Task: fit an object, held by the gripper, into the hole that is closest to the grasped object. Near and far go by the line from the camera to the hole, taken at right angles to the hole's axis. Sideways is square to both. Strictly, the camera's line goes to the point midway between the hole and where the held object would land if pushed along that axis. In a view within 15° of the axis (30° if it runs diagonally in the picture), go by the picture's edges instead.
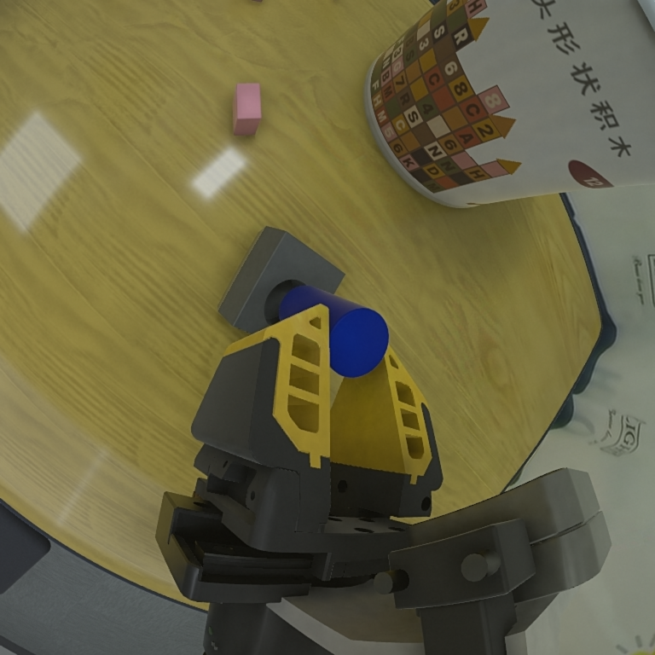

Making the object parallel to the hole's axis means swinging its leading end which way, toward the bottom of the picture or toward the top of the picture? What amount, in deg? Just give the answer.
0°
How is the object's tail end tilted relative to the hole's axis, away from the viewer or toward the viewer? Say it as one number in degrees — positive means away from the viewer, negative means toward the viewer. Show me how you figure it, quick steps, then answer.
If it were straight, the object would be seen about 39° from end-on
It's seen about 26° from end-on
Its tail end leans 39 - 26 = 13° toward the viewer, so its leading end points away from the viewer
So: -13
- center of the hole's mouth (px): (288, 306)
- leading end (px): (303, 311)
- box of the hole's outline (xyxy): [264, 279, 311, 331]
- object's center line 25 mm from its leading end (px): (323, 322)
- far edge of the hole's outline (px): (306, 317)
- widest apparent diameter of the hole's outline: 55 px
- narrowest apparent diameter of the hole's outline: 44 px
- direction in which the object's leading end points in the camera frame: [-0.44, -0.26, 0.86]
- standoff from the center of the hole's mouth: 13.6 mm
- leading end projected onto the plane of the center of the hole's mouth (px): (290, 303)
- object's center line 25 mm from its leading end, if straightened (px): (331, 328)
